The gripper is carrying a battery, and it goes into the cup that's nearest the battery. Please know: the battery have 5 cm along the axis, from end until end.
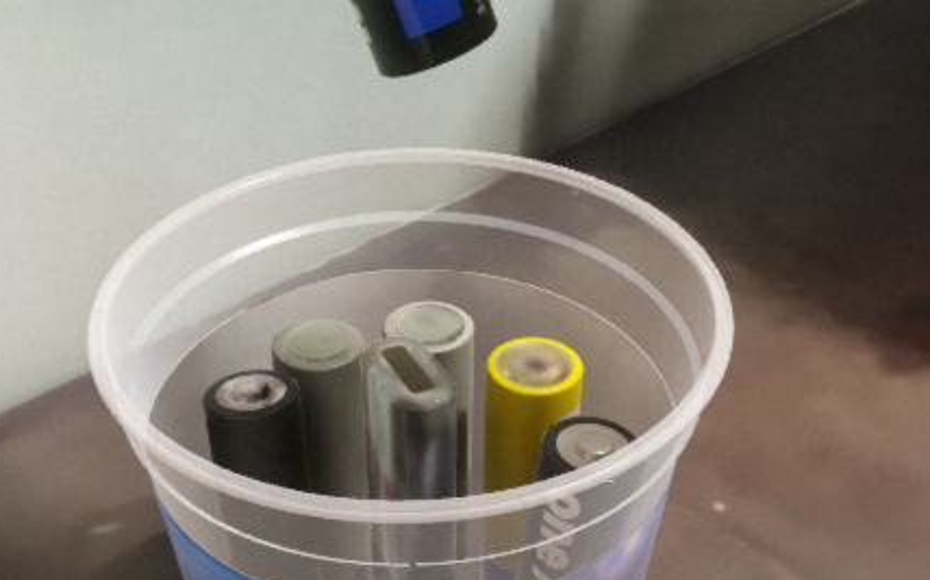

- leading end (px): x=440, y=54
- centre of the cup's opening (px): x=407, y=293
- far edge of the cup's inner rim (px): x=408, y=154
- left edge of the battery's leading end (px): x=381, y=78
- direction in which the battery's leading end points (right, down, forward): [0.38, 0.81, 0.45]
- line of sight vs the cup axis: 57°
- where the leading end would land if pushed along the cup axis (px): x=440, y=291

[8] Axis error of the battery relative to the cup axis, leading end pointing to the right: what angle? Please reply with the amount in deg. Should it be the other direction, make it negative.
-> 21

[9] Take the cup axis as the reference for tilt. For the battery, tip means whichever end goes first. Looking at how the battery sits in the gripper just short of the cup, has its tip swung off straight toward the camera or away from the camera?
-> Its tip has swung 10° toward the camera.

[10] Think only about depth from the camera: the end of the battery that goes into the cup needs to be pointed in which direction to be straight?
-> Away from the camera

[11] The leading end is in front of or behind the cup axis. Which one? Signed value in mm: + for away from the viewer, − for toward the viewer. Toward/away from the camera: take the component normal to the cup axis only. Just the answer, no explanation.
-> 0.5

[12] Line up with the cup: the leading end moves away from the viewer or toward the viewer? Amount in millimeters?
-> 0.5 mm toward
